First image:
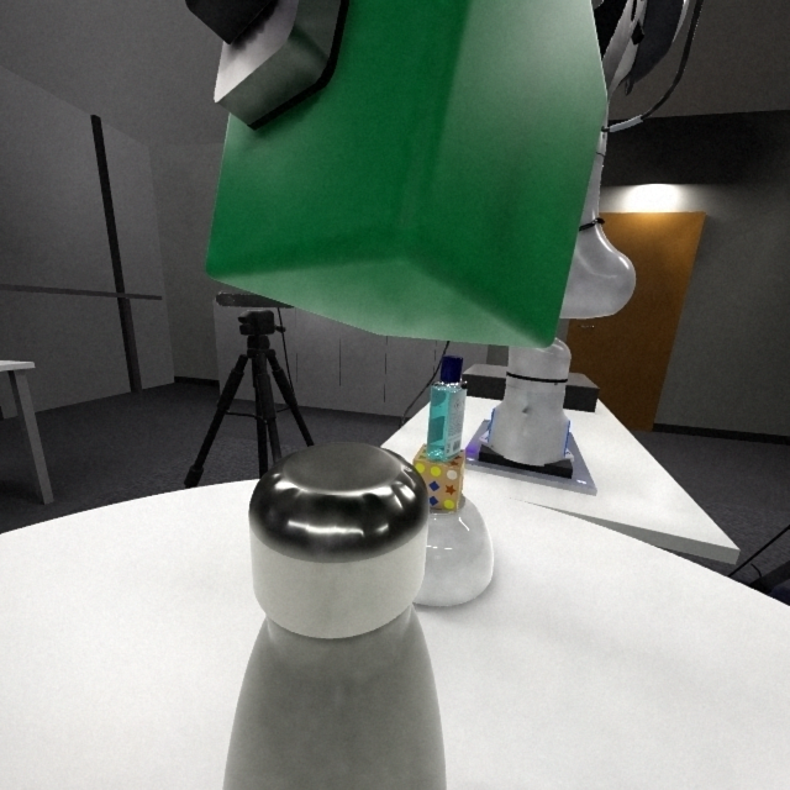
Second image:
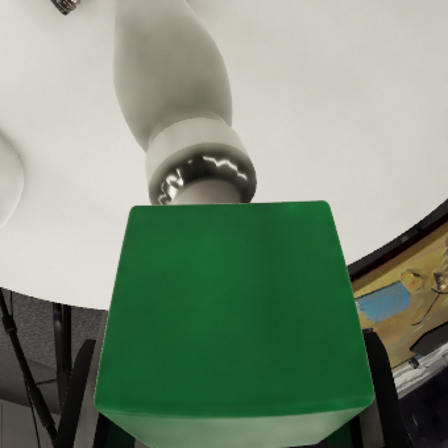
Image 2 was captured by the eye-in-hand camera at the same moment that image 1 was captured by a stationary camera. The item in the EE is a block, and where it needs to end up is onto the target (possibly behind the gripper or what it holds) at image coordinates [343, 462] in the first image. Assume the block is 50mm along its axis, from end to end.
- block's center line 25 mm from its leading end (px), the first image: x=410, y=185
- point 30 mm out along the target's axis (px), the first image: x=345, y=337
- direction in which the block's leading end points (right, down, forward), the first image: [-0.19, 0.98, 0.06]
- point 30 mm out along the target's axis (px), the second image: x=227, y=269
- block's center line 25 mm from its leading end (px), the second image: x=232, y=340
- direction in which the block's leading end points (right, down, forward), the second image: [0.01, -0.65, 0.76]
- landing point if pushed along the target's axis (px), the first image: x=378, y=479
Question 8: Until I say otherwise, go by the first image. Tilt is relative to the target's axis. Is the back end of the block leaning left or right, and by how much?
Right, 9.2°
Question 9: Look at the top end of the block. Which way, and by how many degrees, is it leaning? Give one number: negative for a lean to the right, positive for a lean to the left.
-9.2°
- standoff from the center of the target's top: 35.0 mm
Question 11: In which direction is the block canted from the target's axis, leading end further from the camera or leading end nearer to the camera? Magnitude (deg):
9.4° nearer
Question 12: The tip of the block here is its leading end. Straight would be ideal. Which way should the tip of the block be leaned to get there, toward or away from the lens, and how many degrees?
Away from the lens, 9.4°
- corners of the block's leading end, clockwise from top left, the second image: x=129, y=202, x=329, y=196, x=302, y=299, x=159, y=302
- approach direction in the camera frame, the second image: [-0.21, -0.62, 0.75]
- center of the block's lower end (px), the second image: x=230, y=260
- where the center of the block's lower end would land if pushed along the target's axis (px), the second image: x=205, y=182
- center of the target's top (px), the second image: x=208, y=205
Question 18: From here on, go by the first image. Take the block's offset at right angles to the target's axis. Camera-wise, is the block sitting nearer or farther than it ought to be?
nearer
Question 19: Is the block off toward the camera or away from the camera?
toward the camera
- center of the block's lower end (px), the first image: x=385, y=316
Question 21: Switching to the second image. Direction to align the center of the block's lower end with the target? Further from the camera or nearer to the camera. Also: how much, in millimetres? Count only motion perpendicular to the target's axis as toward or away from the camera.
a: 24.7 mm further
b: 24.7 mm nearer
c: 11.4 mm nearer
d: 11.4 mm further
d
